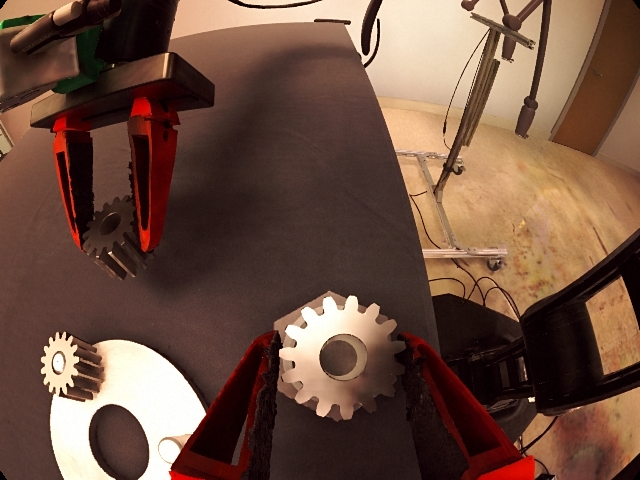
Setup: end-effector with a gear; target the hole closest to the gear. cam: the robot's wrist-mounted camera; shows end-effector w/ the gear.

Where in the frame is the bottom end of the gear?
(338, 358)
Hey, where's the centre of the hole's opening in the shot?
(333, 352)
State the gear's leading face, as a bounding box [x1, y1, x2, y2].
[287, 308, 388, 407]
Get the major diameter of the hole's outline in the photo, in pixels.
89
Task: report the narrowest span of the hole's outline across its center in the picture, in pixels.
84
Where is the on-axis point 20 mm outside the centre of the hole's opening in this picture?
(337, 343)
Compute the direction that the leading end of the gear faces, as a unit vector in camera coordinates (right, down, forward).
[0.00, 0.43, 0.90]
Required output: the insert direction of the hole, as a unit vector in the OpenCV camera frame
[-0.02, 0.58, 0.82]
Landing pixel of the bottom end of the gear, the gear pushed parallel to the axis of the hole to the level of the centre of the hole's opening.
(335, 365)
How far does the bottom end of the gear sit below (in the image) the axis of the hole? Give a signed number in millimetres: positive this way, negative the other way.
6.4
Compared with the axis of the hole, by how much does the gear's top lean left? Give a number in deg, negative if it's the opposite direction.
1
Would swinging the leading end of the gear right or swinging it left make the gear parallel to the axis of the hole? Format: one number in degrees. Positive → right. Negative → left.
-1
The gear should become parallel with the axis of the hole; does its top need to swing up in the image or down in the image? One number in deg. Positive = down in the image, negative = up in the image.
-10
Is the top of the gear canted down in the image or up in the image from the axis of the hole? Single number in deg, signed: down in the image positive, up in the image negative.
10
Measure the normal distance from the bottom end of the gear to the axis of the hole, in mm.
6.4
